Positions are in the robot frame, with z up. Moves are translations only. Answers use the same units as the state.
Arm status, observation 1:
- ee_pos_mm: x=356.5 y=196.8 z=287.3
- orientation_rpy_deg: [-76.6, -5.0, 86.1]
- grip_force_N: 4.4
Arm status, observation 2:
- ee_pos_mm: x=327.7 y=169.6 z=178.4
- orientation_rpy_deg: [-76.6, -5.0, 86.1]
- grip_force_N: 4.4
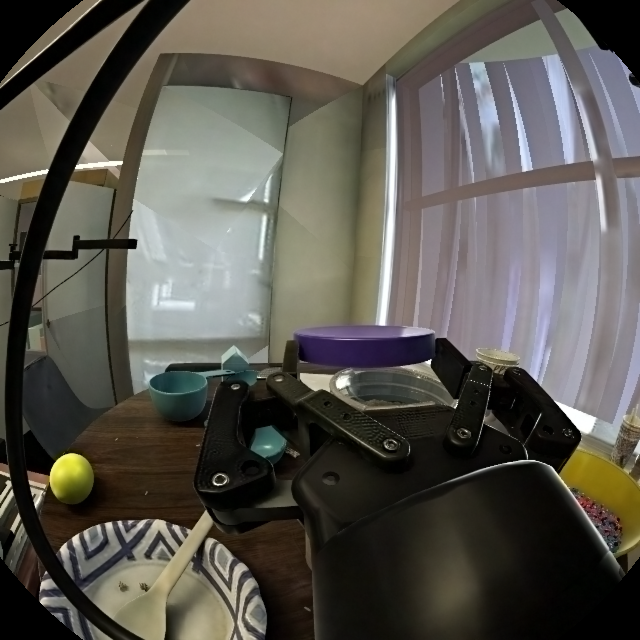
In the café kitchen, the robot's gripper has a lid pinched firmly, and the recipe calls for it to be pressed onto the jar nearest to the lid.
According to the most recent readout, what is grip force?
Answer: 4.4 N
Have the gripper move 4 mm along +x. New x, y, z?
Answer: x=331.7 y=169.6 z=178.4
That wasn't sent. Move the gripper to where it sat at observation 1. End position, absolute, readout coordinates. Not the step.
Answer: x=356.5 y=196.8 z=287.3
